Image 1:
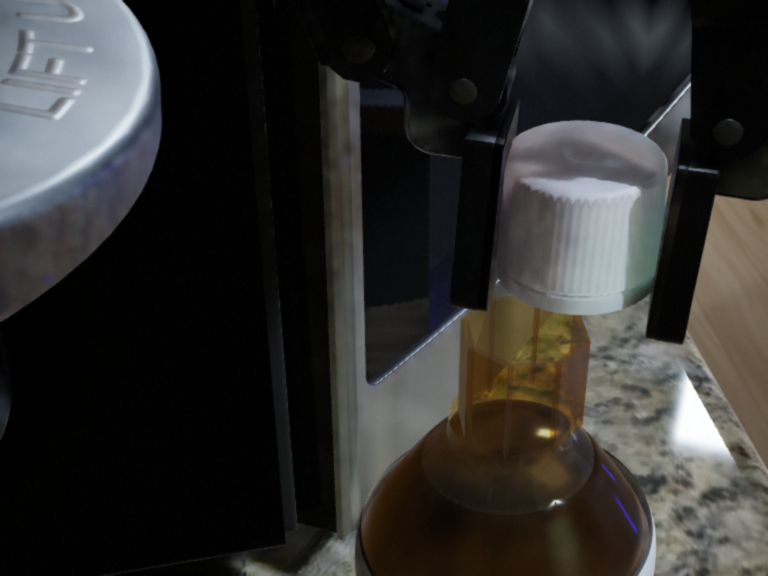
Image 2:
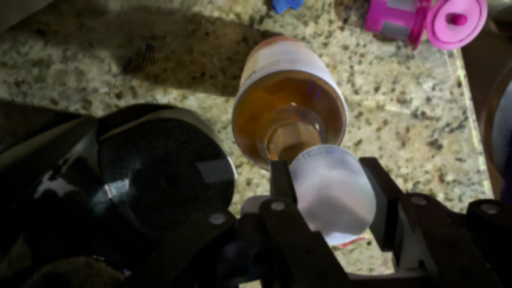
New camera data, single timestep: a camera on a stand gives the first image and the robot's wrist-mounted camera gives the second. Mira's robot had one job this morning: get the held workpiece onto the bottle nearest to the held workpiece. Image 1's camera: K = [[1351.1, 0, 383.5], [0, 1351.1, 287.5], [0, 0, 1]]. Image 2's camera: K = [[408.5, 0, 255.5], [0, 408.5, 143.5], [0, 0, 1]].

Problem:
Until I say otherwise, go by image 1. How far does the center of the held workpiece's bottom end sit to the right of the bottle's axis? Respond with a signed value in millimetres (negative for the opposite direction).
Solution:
+9.0

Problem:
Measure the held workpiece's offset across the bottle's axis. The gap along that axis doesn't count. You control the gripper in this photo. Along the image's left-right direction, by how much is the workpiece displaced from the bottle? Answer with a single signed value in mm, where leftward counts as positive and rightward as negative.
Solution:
-9.0 mm

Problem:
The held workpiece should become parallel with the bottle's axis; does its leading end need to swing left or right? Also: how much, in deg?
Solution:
left, 0.9°

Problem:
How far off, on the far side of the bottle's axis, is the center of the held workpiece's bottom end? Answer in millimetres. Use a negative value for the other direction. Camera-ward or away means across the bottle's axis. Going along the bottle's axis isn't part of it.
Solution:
-0.1
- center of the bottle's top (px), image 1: (524, 329)
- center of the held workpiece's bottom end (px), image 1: (576, 270)
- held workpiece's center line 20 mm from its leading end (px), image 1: (581, 177)
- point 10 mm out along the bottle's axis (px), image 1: (527, 287)
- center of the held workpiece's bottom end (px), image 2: (324, 179)
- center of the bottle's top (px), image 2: (299, 166)
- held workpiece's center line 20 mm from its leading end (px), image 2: (331, 204)
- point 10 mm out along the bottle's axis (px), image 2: (301, 176)
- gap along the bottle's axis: 14.5 mm
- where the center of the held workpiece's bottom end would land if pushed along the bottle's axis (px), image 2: (320, 164)
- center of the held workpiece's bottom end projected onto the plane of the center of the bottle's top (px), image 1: (571, 333)
